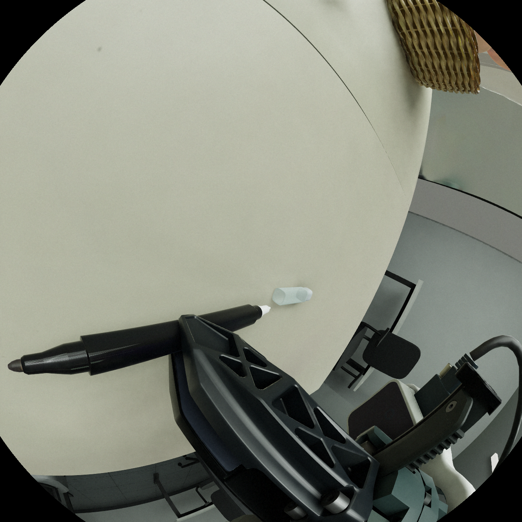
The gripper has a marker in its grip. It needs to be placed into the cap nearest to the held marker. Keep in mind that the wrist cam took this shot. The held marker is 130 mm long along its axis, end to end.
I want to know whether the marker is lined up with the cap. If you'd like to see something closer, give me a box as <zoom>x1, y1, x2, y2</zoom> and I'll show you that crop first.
<zoom>200, 250, 300, 350</zoom>
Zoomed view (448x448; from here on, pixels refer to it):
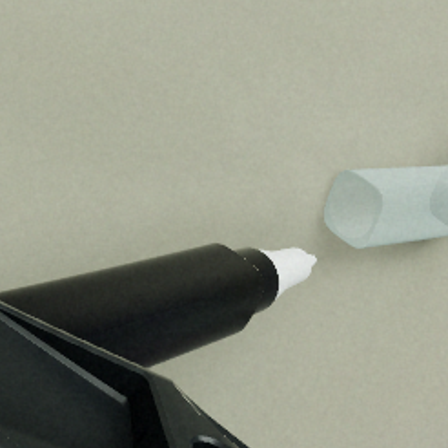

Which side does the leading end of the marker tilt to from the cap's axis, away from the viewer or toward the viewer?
away

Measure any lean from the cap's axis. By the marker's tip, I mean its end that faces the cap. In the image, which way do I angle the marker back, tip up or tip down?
Tip down

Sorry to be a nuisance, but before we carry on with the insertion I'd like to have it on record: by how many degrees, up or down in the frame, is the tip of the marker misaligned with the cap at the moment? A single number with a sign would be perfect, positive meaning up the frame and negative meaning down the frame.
+5°

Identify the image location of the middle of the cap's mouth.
(352, 209)

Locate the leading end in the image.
(313, 258)

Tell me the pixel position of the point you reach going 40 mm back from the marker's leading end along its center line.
(139, 314)

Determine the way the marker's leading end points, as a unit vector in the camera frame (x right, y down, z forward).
[0.49, 0.04, 0.87]

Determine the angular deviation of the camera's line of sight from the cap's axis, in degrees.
42°

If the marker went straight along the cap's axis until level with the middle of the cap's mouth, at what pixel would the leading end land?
(361, 252)
